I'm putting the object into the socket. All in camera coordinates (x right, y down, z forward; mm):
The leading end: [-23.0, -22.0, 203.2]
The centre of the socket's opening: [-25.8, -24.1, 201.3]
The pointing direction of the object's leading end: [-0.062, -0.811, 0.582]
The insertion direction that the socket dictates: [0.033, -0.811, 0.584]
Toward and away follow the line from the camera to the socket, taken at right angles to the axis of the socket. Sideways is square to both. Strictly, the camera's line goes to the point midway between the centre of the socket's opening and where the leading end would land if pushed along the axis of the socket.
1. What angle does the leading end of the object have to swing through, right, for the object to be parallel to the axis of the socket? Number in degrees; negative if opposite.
5

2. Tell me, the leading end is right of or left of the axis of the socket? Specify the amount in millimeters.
right, 3 mm

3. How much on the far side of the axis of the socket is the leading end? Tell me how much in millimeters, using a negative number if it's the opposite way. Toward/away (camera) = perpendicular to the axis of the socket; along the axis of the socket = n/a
2
